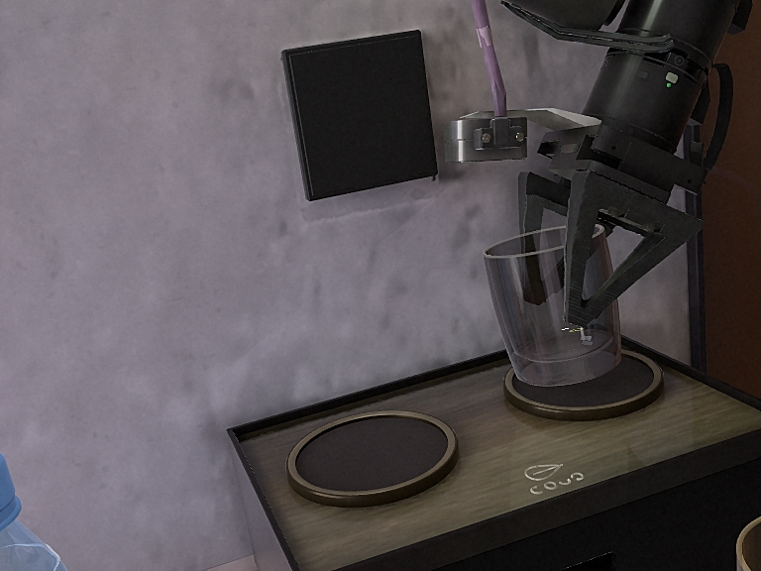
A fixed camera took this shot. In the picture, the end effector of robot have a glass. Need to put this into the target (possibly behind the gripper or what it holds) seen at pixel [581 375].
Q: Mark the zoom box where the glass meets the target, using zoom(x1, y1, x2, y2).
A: zoom(411, 200, 761, 550)
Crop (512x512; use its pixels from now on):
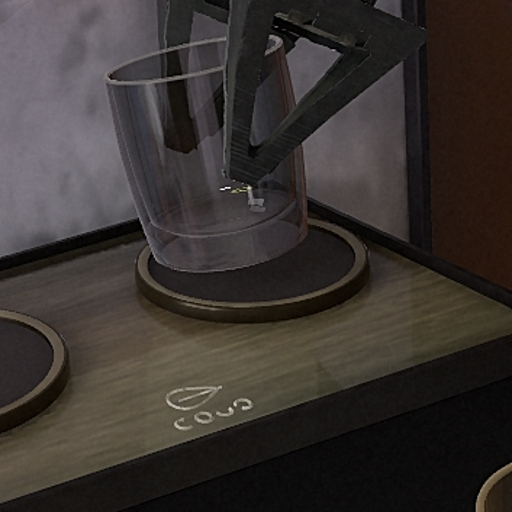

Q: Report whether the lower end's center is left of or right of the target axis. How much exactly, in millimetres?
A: Left, 7.0 mm

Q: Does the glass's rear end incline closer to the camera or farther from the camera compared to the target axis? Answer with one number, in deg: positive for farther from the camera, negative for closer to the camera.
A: +5

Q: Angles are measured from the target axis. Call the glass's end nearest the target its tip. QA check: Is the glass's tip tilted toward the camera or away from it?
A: The tip is tilted 5° toward the camera.

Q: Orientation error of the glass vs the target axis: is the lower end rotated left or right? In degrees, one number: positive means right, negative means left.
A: +7

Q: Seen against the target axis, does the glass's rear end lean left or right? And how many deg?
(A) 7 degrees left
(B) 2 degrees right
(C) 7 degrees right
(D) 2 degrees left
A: A
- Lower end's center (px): [230, 244]
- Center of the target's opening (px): [248, 255]
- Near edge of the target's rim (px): [253, 302]
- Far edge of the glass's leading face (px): [229, 221]
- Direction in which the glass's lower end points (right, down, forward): [0.24, 0.95, 0.18]
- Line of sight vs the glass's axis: 71 degrees
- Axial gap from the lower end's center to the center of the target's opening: 6.3 mm
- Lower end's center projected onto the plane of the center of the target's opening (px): [231, 259]
